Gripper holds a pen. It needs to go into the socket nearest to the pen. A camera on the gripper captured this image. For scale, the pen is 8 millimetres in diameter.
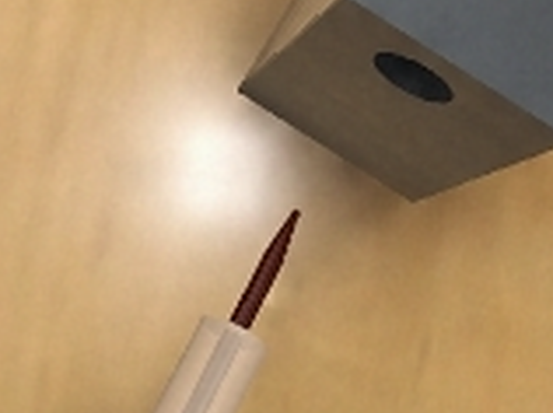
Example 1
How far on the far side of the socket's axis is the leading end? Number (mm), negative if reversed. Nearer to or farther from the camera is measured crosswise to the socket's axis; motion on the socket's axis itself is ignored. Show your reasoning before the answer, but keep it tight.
Leading end at [296, 211], socket at [412, 78]
Gap along the axis ≈ 17.9 mm
Pushed straight in, it lands at [376, 78]
Its miss has a component of 17.8 px away from the camera
Scale that way ≈ 3.16 px/mm
Offset = 17.8 / 3.16 = 5.6 mm
=> 5.6
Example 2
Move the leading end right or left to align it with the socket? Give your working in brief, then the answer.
Leading end at [296, 211], socket at [412, 78]
Gap along the axis ≈ 17.9 mm
Pushed straight in, it lands at [376, 78]
Its miss has a component of 31.4 px left
Scale that way ≈ 9.11 px/mm
Offset = 31.4 / 9.11 = 3.4 mm
=> right
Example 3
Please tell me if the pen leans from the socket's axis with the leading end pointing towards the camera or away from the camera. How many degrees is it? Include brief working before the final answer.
If it were straight, the pen would be seen about 76° from end-on
It's seen about 69° from end-on
Its tail end leans 76 - 69 = 7° towards the camera, so its leading end points away from the camera
=> away, 7 deg
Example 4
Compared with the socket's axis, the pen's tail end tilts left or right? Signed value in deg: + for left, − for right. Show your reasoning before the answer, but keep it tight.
Leading end at [296, 211]
20 mm back along its center line: [217, 366]
If it were straight, that would be at [205, 364]
The difference has a component of 11.8 px right
At about 9.26 px/mm, that's 11.8 / 9.26 = 1.3 mm
Its tail end leans asin(1.3 / 20) = 4° that way, so its leading end points left
=> -4
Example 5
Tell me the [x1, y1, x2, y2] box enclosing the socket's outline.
[373, 52, 453, 103]
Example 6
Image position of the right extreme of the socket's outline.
[452, 100]
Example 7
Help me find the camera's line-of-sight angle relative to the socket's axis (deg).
70 deg
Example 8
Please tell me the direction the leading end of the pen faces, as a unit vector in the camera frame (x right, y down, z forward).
[0.47, -0.85, 0.24]
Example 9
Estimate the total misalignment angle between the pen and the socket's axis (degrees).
8 deg
